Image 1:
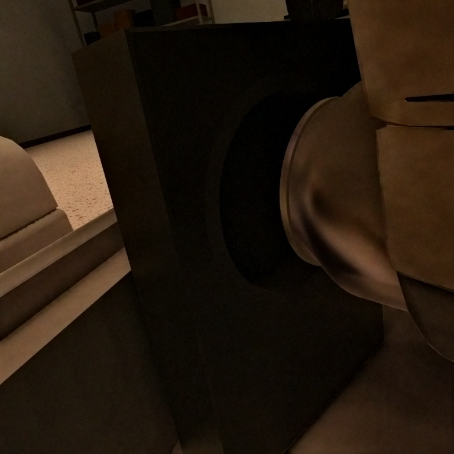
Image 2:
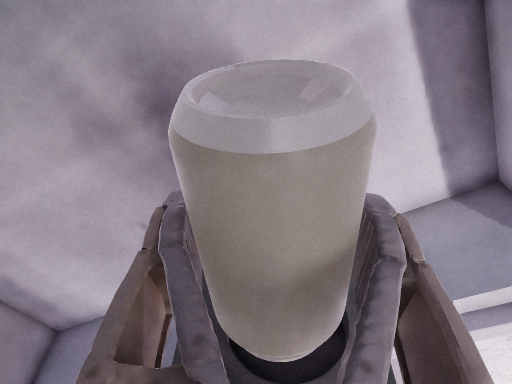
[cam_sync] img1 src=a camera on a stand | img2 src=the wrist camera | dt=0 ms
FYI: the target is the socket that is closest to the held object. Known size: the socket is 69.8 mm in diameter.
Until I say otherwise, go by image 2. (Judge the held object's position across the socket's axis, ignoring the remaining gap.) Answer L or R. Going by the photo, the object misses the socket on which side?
L

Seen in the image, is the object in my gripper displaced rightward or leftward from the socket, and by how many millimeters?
Leftward, 3.8 mm

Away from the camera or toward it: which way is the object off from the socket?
toward

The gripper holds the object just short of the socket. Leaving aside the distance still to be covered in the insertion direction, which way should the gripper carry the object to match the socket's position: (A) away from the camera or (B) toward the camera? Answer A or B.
A

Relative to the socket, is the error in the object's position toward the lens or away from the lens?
Toward the lens

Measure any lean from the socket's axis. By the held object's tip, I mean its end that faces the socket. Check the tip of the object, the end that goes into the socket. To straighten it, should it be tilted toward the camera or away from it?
Away from it
